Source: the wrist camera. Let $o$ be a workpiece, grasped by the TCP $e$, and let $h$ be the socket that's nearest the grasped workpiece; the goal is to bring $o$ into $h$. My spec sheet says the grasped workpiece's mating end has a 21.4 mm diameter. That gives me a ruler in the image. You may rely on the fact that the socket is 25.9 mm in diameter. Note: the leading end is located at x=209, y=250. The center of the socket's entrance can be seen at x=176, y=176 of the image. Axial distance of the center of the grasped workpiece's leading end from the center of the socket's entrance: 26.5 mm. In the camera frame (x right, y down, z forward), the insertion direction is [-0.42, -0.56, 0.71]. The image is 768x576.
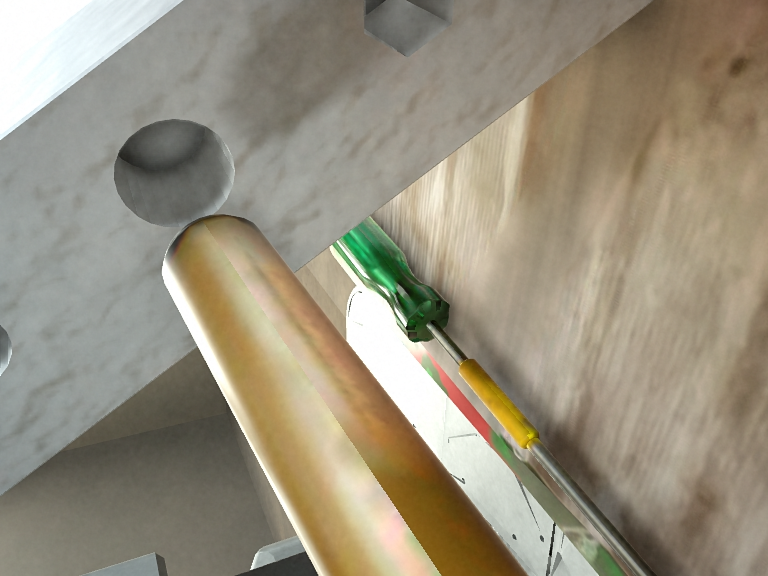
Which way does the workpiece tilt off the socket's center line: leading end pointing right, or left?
left
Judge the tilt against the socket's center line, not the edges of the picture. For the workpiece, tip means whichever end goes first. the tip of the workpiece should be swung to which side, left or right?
right
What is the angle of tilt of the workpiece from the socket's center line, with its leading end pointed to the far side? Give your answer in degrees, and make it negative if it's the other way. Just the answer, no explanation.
-10
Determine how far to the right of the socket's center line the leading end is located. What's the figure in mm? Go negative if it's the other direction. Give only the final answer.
0.3
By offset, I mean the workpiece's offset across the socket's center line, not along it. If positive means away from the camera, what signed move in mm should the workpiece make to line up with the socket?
-3.8 mm
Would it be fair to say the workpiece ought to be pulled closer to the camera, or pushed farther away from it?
pulled
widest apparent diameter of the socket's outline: 121 px
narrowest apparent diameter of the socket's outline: 108 px
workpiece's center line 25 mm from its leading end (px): x=264, y=337
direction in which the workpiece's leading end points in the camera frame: [-0.54, -0.63, 0.55]
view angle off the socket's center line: 27°
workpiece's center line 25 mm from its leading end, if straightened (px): x=242, y=328
